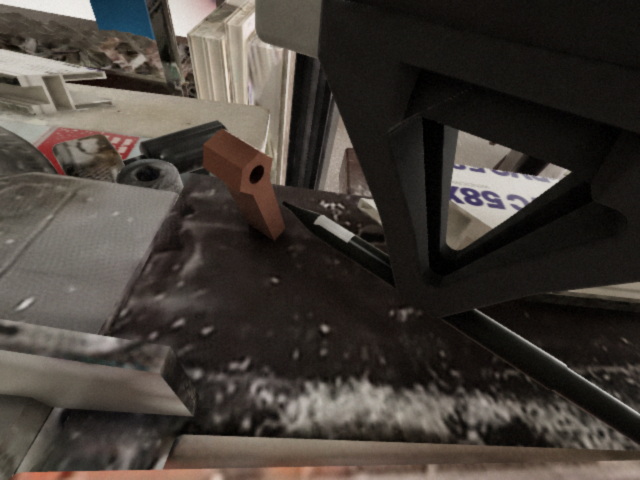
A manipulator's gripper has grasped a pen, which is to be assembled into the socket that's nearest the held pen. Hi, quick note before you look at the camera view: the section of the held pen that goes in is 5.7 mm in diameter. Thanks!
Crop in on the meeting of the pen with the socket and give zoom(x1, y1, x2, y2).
zoom(230, 140, 350, 260)
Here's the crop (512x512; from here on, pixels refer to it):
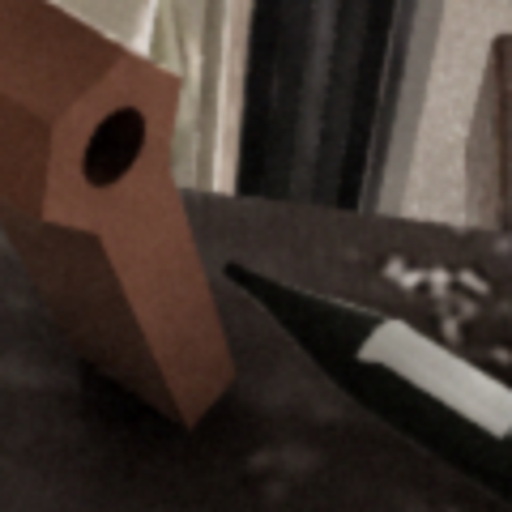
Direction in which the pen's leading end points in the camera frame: [-0.78, -0.51, 0.36]
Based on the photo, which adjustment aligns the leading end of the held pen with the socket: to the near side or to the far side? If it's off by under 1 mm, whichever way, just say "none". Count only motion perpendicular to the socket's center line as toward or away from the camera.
Near side
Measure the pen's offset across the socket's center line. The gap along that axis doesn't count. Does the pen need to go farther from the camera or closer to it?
Closer to the camera, by 8.8 mm.
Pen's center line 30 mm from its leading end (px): (483, 431)
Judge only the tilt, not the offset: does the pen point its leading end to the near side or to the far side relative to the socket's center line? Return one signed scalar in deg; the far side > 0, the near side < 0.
4.0
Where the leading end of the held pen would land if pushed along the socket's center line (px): (137, 209)
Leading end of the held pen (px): (228, 268)
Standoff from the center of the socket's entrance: 11.7 mm
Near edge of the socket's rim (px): (92, 132)
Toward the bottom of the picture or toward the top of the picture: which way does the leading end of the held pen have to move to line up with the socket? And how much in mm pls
Up, 3.7 mm
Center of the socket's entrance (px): (114, 147)
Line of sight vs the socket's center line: 56.8 deg
